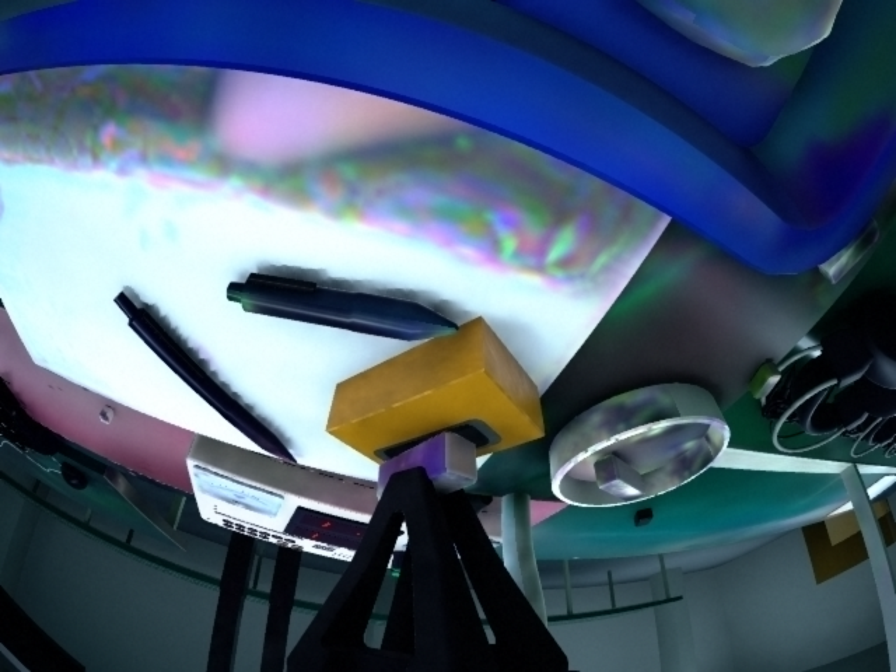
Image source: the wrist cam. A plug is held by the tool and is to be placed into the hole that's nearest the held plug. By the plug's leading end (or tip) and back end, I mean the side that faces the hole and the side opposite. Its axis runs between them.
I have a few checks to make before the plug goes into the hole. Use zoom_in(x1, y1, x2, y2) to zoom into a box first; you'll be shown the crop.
zoom_in(330, 350, 530, 550)
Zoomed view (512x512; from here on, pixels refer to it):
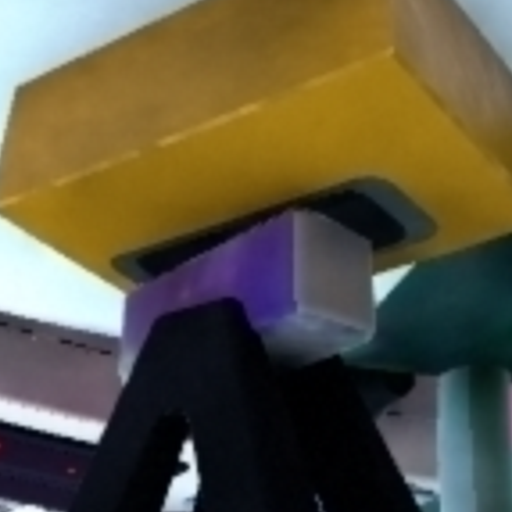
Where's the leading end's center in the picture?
[240, 261]
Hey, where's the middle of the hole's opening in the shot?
[267, 250]
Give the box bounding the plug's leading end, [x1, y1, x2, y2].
[121, 195, 373, 313]
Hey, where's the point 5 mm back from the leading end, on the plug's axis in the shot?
[240, 294]
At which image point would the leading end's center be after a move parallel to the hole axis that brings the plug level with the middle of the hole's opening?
[241, 247]
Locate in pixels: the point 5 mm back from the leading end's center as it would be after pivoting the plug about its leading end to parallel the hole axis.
[238, 293]
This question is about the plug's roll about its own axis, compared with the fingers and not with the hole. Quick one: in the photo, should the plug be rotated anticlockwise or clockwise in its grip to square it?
It should be rotated clockwise in its grip.
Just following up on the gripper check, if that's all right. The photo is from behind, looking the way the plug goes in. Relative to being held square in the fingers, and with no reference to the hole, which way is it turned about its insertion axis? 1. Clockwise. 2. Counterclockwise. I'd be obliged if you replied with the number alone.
2
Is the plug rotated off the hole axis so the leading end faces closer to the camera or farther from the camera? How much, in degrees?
1.4 degrees closer
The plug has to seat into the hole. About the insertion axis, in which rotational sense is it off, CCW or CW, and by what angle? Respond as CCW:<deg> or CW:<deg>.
CCW:11.3
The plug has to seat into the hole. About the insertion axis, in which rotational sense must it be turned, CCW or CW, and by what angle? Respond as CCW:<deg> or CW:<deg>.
CW:11.3
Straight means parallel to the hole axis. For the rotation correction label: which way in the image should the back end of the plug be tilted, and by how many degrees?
Left, 2.8°
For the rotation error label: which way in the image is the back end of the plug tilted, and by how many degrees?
Right, 2.8°
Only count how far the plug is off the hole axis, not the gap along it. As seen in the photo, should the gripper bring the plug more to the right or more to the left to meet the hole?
It should bring it more to the right.
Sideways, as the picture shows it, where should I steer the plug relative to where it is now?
Further right
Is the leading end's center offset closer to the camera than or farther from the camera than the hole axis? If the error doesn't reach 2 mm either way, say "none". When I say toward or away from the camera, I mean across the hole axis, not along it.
none
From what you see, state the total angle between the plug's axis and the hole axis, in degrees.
3.1
